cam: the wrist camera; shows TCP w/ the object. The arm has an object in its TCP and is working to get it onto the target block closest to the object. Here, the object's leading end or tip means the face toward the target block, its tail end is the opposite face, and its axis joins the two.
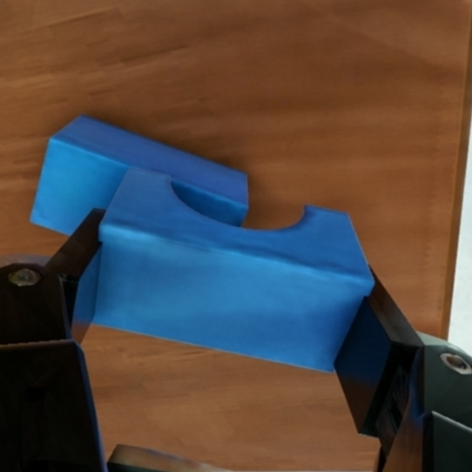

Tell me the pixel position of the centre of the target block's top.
(136, 215)
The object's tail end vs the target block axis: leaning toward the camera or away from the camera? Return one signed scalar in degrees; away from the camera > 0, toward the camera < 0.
5
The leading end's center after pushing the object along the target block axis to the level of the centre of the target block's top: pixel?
(228, 226)
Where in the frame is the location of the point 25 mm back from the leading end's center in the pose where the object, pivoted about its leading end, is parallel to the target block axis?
(225, 284)
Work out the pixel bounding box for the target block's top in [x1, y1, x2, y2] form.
[27, 135, 251, 287]
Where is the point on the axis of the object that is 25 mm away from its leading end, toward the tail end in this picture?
(224, 292)
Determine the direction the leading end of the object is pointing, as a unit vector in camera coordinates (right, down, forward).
[0.08, -0.44, 0.89]
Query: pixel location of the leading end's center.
(227, 232)
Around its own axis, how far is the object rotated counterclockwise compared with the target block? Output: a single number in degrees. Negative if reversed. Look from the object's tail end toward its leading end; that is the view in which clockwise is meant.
8
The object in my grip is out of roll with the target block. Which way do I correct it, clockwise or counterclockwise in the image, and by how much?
Clockwise, by 8°.
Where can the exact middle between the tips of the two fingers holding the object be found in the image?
(223, 261)
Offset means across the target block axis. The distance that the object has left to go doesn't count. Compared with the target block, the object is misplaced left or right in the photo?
Right
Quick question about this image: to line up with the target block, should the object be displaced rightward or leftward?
It should be displaced leftward.
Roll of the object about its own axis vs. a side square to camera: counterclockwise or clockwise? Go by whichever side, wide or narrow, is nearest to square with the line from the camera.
Clockwise
